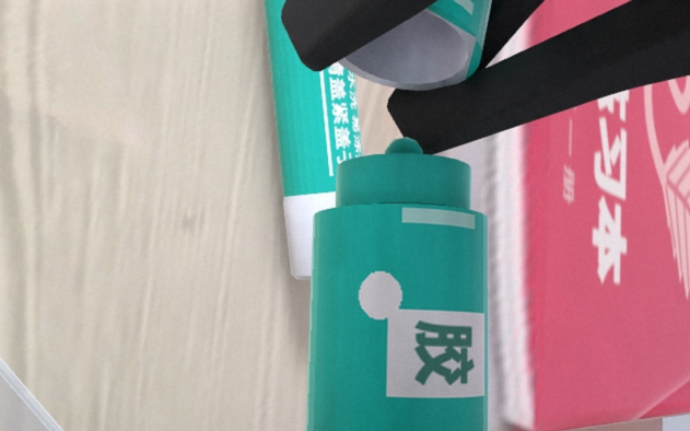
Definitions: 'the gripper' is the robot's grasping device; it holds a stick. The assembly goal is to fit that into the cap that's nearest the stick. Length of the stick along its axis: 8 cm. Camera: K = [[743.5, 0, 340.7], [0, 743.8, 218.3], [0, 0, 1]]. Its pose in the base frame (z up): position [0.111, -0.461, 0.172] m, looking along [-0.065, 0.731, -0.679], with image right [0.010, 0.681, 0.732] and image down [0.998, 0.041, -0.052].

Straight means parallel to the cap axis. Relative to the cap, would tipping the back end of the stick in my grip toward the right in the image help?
No

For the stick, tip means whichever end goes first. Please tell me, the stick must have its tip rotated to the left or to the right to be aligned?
To the right.

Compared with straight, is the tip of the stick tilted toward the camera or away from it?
The tip is tilted 10° toward the camera.

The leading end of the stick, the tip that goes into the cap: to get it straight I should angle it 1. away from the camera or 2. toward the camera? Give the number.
1

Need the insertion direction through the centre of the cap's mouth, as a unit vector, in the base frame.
[-0.94, 0.35, -0.02]

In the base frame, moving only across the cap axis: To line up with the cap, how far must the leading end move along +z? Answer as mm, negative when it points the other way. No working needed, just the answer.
-2.9

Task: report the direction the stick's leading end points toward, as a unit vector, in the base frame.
[-1.00, 0.09, -0.04]

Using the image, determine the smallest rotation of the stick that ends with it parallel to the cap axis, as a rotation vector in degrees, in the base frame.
[1, 1, -15]

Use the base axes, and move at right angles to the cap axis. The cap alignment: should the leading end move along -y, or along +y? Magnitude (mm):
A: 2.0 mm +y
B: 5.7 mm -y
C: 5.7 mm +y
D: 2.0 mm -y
D

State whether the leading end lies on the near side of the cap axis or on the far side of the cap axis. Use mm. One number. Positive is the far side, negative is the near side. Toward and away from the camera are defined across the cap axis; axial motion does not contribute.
-0.4

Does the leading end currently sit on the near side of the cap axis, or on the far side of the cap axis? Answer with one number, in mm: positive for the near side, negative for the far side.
0.4
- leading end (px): (403, 137)
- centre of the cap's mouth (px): (399, 47)
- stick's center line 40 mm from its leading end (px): (400, 417)
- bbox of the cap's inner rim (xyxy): [332, 3, 466, 83]
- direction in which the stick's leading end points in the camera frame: [0.02, -0.99, 0.16]
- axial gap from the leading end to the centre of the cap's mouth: 15.2 mm
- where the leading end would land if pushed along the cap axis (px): (422, 50)
